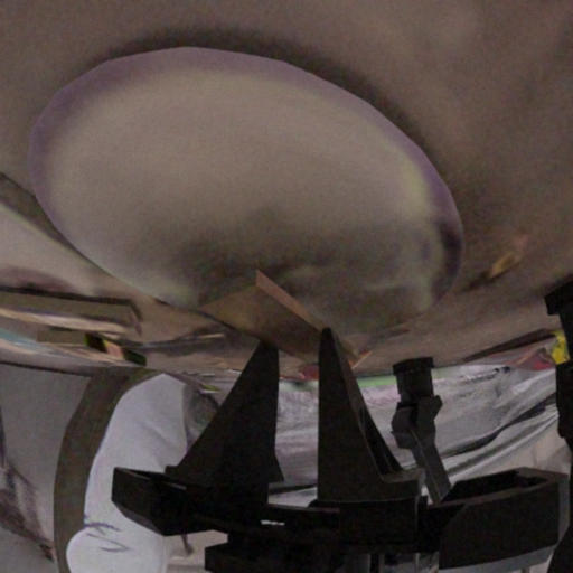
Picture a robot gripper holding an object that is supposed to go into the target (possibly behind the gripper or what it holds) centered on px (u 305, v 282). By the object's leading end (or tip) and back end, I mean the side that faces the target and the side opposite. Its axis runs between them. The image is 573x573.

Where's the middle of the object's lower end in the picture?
[297, 331]

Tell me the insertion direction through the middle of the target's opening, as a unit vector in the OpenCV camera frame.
[-0.05, -0.91, 0.41]

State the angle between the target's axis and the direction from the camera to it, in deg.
65.1°

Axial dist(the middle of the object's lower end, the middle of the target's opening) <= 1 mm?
no

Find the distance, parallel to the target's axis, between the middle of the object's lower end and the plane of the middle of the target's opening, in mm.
20.8 mm

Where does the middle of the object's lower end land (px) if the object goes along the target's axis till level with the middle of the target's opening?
[294, 291]

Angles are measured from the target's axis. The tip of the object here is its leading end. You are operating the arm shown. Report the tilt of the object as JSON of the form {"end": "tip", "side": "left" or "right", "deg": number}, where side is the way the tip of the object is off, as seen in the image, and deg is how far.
{"end": "tip", "side": "right", "deg": 1.5}

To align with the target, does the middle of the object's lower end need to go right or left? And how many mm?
right, 5.8 mm

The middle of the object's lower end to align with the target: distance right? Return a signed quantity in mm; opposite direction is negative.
5.8

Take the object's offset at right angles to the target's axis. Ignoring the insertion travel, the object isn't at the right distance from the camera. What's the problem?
It's too far from the camera.

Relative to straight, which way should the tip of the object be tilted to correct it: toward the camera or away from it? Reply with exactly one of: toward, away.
toward

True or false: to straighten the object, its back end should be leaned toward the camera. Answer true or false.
false

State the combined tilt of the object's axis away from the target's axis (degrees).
3.8°
